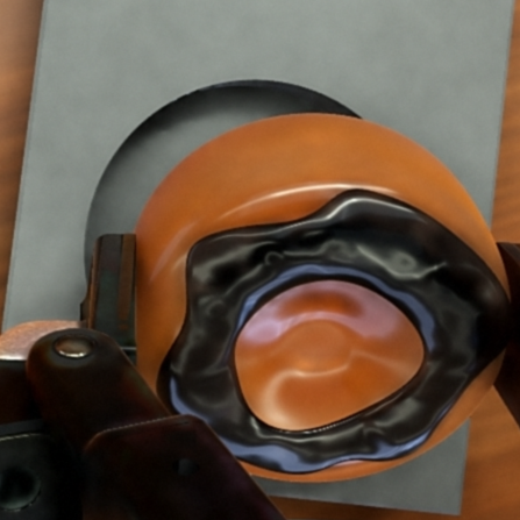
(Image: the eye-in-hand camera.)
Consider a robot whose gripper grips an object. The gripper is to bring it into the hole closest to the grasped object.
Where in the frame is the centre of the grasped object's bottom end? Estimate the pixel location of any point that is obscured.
(299, 261)

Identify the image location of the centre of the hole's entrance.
(257, 252)

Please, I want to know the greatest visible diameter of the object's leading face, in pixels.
341 px

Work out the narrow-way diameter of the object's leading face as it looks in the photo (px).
281 px

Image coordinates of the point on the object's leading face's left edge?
(131, 253)

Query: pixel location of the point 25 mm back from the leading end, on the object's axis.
(321, 354)

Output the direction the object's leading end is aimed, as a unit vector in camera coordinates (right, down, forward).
[0.04, -0.44, 0.90]

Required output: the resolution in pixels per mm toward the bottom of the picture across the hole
5.3

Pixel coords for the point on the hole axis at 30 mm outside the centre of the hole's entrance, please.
(298, 267)

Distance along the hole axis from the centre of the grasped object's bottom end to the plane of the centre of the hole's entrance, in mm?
Can't tell exactly when looking along the axis: roughly 11 to 31 mm. A look from the side would help.

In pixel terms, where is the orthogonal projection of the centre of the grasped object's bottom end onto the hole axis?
(276, 259)

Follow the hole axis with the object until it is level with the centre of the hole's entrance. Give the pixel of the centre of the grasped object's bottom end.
(278, 254)

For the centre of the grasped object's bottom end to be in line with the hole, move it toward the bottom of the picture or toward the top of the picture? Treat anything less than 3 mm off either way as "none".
none

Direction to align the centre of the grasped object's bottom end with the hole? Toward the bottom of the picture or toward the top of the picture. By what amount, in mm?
up, 0.4 mm

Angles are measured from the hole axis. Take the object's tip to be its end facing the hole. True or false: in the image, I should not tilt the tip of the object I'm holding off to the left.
False

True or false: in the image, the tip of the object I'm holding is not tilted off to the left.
True

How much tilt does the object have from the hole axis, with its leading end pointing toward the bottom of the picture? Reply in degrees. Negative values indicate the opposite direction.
-28

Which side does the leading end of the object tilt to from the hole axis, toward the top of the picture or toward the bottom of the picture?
up
